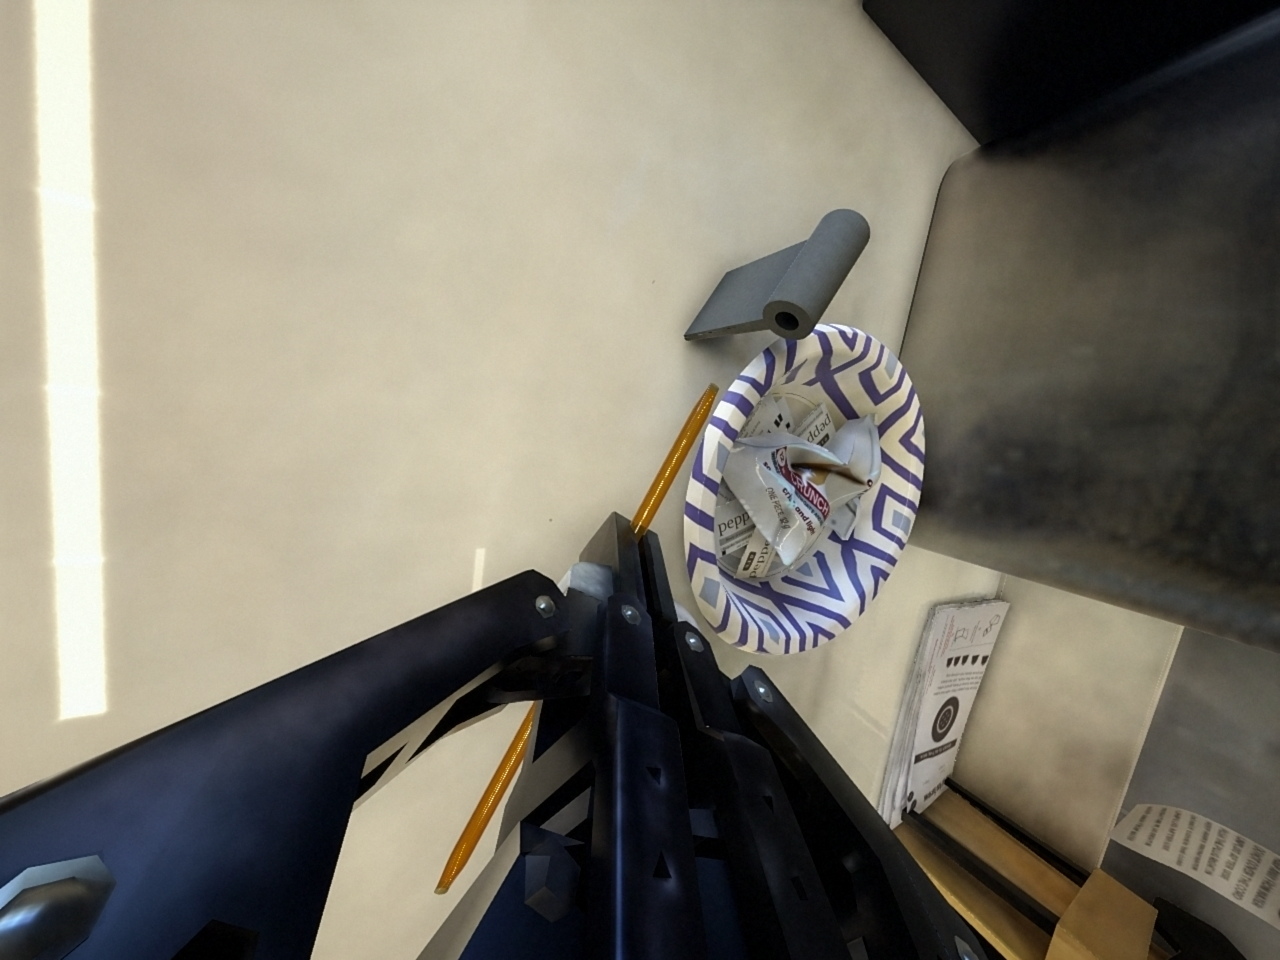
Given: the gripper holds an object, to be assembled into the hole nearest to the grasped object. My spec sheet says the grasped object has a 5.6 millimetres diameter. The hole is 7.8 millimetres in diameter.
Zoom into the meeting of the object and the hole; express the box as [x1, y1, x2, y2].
[620, 300, 850, 530]
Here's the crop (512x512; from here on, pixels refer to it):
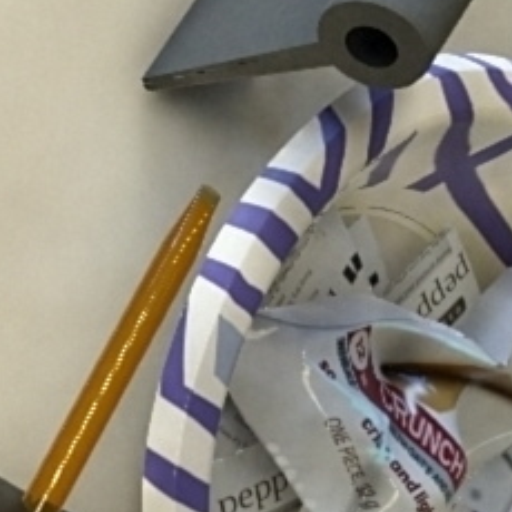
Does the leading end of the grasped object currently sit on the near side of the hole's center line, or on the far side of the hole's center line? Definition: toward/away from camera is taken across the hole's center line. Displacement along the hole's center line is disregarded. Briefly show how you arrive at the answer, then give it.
Leading end at (211, 190), hole at (371, 47)
Gap along the axis ≈ 27.4 mm
Pushed straight in, it lands at (308, 41)
Its miss has a component of 27.0 px to the far side
Scale that way ≈ 4.65 px/mm
Offset = 27.0 / 4.65 = 5.8 mm
Final answer: far side
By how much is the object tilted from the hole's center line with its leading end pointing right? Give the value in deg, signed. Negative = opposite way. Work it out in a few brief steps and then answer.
Leading end at (211, 190)
30 mm back along its center line: (112, 373)
If it were straight, that would be at (98, 363)
The difference has a component of 16.6 px right
At about 7.16 px/mm, that's 16.6 / 7.16 = 2.3 mm
Its back end leans asin(2.3 / 30) = 4° that way, so its leading end points left
Final answer: -4
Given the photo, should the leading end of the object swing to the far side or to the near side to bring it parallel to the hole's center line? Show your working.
Leading end at (211, 190)
30 mm back along its center line: (112, 373)
If it were straight, that would be at (98, 363)
The difference has a component of 2.0 px to the far side
At about 1.36 px/mm, that's 2.0 / 1.36 = 1.5 mm
Its back end leans asin(1.5 / 30) = 3° that way, so its leading end points to the near side
Final answer: far side
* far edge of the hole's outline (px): (360, 62)
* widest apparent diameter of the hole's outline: 56 px
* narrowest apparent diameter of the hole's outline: 38 px
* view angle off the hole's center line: 54°
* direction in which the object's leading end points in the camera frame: [0.48, -0.87, 0.07]
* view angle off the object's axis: 68°
